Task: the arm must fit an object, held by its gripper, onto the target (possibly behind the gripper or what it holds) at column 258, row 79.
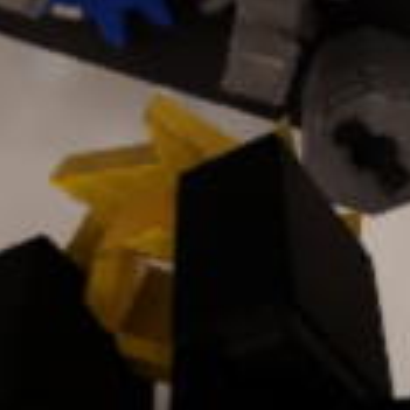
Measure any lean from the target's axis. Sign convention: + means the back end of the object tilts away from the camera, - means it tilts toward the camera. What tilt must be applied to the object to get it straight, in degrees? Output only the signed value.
+7.1
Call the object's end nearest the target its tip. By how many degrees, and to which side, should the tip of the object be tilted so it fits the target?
5.0° to the left
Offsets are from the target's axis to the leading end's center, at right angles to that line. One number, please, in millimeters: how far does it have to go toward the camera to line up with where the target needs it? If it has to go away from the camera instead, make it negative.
+5.1 mm
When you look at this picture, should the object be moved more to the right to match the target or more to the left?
right
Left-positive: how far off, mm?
3.1 mm
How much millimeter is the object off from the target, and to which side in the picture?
3.1 mm to the left
